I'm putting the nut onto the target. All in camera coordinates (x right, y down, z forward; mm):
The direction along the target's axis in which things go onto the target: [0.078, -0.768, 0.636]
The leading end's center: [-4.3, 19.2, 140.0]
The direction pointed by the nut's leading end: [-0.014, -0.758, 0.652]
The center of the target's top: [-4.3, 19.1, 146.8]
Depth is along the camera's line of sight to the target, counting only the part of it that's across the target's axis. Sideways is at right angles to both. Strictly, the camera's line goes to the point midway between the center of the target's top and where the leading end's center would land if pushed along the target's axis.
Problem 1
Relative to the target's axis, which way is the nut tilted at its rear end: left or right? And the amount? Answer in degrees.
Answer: Right, 5°

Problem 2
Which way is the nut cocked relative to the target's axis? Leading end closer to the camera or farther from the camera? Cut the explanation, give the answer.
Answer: Farther

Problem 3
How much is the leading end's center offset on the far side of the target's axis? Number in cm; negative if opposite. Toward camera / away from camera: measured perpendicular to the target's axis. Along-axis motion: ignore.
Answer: -0.5
